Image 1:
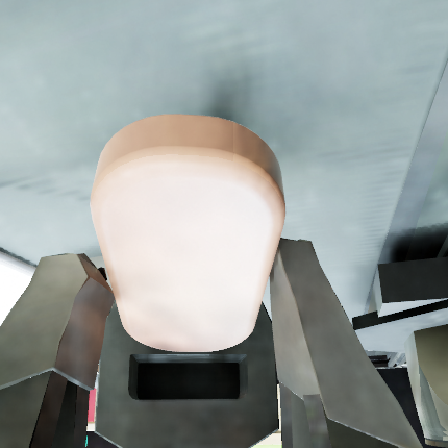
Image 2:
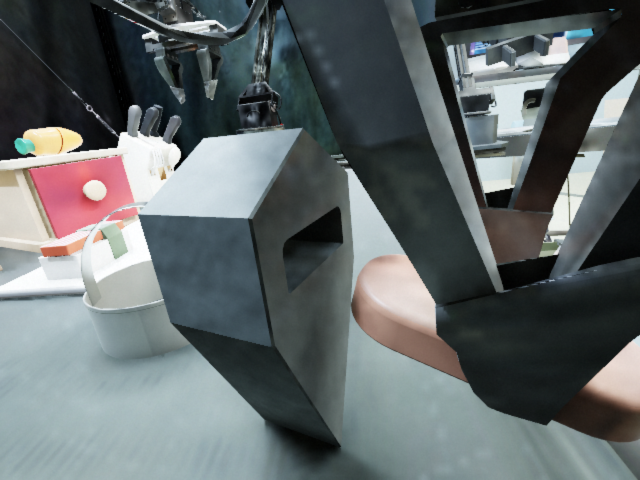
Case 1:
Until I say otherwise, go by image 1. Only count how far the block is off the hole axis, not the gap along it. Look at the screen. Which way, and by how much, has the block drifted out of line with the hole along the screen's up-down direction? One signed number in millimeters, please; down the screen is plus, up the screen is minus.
-10 mm

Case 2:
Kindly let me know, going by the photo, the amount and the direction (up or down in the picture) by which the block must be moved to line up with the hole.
Down, 10 mm

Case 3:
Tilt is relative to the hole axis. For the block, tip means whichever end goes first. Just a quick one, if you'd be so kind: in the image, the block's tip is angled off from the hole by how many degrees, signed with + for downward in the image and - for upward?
+15.8°

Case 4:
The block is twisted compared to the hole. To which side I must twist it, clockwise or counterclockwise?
Counterclockwise

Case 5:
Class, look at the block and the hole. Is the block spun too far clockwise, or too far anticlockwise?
clockwise

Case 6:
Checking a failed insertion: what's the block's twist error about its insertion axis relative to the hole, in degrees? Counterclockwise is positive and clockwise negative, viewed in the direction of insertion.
-1.6°
